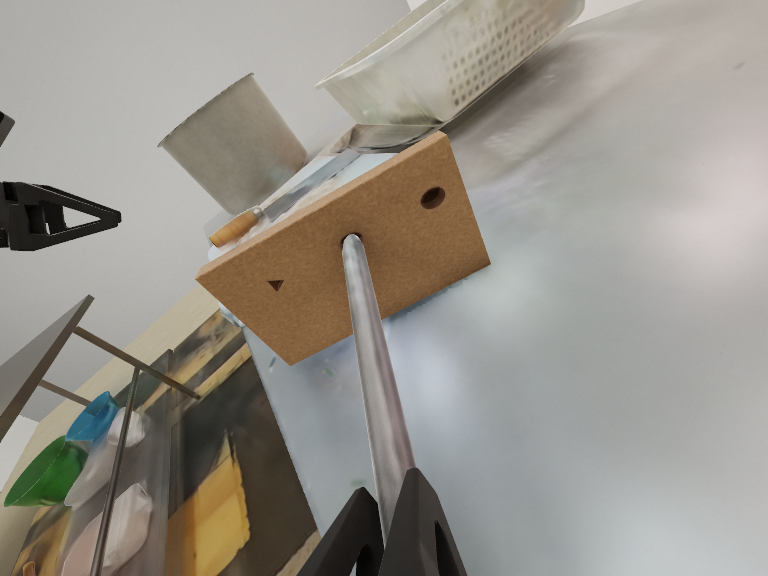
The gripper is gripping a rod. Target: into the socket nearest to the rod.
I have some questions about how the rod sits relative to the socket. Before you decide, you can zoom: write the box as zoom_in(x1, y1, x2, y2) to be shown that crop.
zoom_in(280, 190, 410, 320)
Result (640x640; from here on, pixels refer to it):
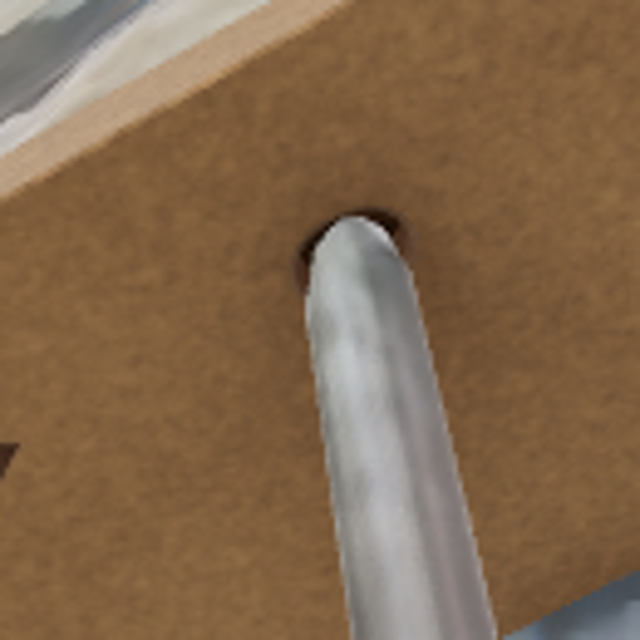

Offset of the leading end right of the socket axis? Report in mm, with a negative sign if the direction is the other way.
-0.1

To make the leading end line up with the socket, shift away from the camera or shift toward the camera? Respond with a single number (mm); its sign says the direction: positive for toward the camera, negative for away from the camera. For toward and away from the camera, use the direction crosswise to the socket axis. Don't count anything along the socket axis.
-10.4

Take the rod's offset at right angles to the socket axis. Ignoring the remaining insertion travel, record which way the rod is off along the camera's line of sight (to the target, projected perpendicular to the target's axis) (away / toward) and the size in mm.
Toward, 10.4 mm

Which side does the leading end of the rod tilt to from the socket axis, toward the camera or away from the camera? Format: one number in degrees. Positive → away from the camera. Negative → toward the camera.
-10
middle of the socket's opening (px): (354,260)
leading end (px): (347,232)
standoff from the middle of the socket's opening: 12.1 mm
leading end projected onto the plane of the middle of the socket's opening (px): (339,194)
